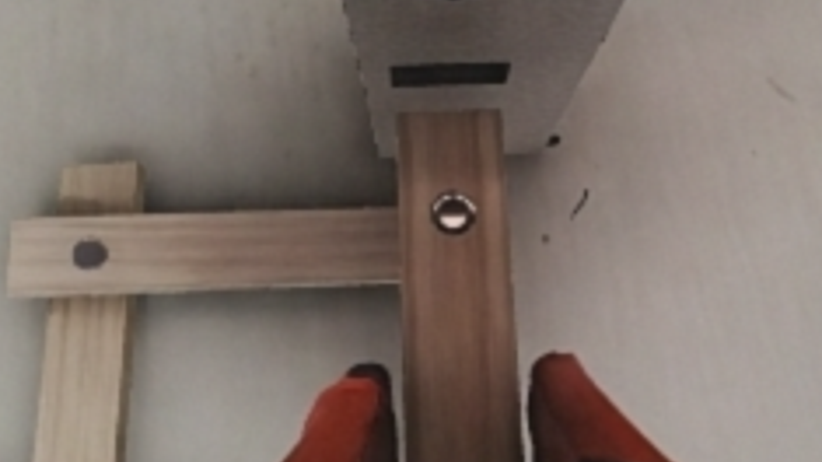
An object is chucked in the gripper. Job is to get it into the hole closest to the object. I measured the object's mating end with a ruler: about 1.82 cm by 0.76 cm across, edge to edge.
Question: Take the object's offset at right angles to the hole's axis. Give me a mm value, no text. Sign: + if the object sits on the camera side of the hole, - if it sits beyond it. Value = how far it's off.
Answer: 3.3
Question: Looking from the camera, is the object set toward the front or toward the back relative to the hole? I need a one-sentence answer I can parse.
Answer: It is set toward the front.
